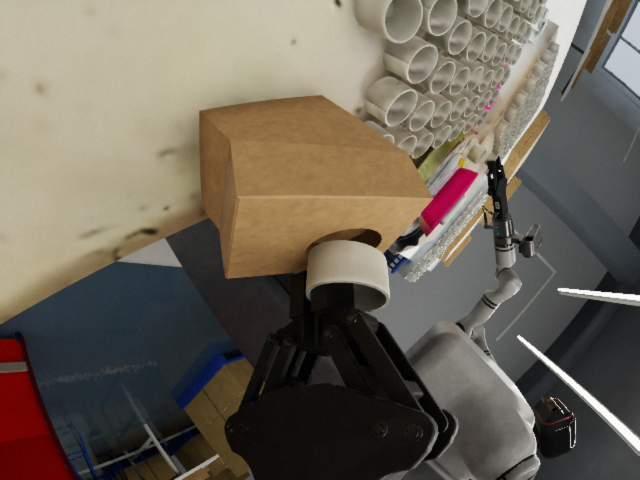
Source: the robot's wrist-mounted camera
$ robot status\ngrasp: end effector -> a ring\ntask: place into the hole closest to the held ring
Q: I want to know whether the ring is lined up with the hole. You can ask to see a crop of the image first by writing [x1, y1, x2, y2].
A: [270, 190, 400, 320]
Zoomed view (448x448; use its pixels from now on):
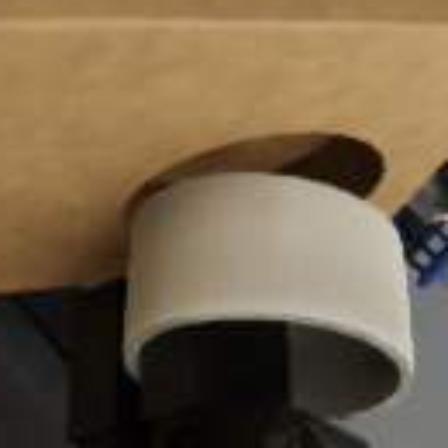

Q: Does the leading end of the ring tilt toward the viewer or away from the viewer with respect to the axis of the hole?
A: Away

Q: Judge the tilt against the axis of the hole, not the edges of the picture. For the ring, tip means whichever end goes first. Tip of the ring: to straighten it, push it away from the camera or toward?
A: Toward

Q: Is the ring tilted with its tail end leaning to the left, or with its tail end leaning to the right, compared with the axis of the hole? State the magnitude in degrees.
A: 15° left

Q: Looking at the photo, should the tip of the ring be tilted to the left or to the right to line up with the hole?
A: To the left.

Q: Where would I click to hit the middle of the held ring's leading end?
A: (269, 243)

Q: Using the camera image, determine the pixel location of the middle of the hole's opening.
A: (257, 197)

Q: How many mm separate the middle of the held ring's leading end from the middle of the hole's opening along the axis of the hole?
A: 5.5 mm

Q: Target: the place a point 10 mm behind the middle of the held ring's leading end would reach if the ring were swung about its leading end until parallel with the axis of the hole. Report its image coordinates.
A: (294, 316)

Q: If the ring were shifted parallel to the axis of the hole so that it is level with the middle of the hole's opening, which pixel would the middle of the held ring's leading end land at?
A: (256, 204)
